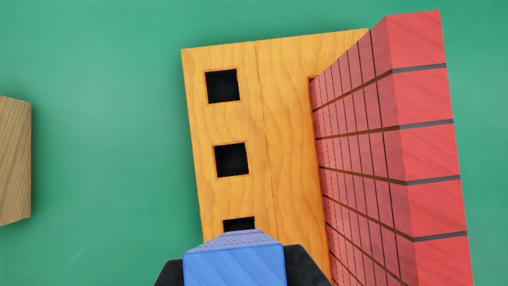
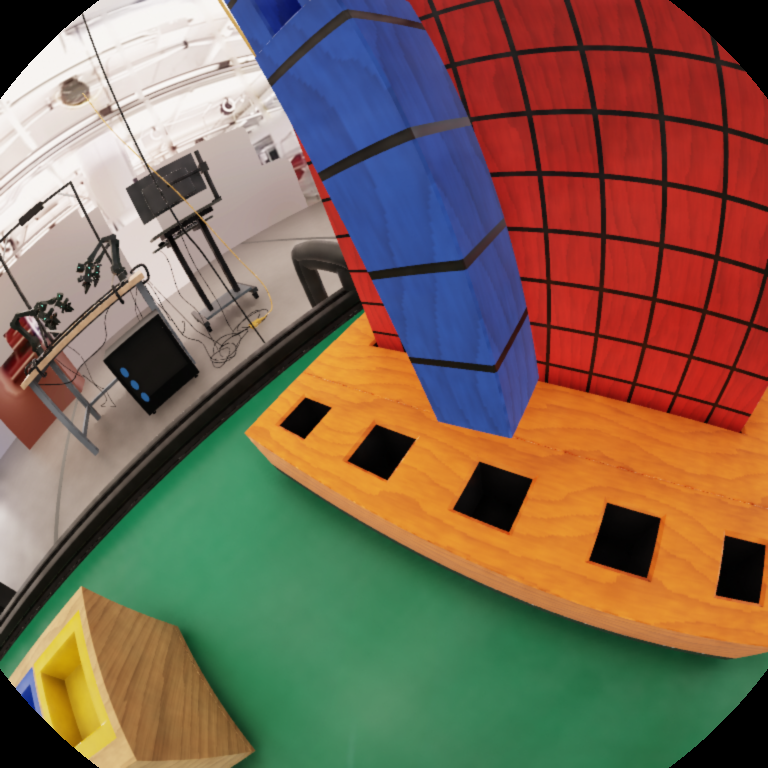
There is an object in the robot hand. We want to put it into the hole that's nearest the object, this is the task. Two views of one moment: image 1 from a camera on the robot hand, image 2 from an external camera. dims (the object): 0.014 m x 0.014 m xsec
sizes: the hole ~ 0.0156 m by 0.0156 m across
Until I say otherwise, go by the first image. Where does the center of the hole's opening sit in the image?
x=240, y=234
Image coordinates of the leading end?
x=243, y=247
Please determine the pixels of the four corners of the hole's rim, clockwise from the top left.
x=221, y=219, x=255, y=215, x=259, y=249, x=225, y=253
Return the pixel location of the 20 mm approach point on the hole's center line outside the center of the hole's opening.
x=240, y=242
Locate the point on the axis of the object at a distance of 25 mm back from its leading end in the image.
x=243, y=250
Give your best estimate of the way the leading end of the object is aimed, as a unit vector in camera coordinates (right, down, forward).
[-0.01, 0.16, 0.99]
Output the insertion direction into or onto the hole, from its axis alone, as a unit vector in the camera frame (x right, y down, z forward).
[-0.04, 0.02, 1.00]
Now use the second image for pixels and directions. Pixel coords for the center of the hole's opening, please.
x=493, y=493
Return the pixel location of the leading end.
x=489, y=400
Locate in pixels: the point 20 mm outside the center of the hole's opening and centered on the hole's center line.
x=491, y=448
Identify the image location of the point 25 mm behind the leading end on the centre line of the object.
x=446, y=266
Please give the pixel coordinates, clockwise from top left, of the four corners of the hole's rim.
x=478, y=457, x=535, y=476, x=510, y=533, x=449, y=508
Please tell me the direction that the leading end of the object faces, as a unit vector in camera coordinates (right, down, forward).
[0.40, 0.73, 0.56]
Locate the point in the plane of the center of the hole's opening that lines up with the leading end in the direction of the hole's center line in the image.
x=495, y=489
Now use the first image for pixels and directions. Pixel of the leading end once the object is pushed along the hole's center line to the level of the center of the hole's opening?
x=242, y=234
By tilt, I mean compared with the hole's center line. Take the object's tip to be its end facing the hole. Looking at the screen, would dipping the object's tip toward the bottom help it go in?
No
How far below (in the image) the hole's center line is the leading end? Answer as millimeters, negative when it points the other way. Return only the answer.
0
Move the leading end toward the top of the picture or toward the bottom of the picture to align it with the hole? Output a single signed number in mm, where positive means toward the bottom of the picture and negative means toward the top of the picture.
0
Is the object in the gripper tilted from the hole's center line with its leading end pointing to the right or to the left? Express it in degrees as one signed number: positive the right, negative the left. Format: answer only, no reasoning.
1
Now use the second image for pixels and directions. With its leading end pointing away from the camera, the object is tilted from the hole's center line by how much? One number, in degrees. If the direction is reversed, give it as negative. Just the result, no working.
-3
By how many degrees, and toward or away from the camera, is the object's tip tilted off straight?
3 degrees, toward the camera.
